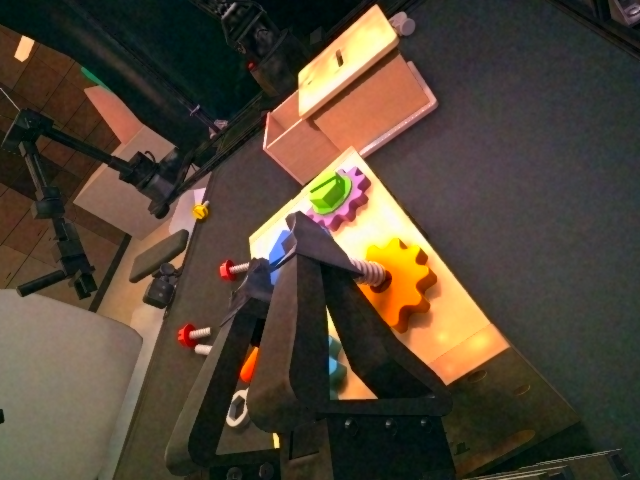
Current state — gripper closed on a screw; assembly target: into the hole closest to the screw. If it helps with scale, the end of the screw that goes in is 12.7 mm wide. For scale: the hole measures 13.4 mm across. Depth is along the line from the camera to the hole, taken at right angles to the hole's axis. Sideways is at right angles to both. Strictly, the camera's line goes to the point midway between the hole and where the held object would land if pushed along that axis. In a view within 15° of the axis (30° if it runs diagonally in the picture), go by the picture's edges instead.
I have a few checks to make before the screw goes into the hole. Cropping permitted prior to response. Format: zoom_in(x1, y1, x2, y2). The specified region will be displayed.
zoom_in(330, 240, 430, 340)
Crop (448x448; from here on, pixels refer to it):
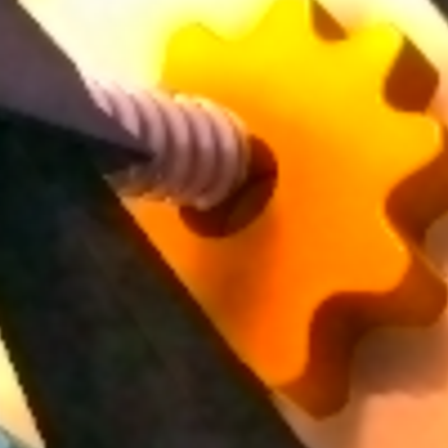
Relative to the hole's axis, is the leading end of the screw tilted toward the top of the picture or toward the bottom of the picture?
up
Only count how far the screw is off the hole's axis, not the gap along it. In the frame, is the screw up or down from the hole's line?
It's up from the line in the frame.
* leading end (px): (216, 151)
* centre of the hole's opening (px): (226, 185)
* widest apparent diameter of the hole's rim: 116 px
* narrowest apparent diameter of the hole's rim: 86 px
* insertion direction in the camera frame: [0.63, 0.52, 0.58]
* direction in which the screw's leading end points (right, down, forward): [0.75, 0.17, 0.64]
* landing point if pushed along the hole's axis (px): (234, 167)
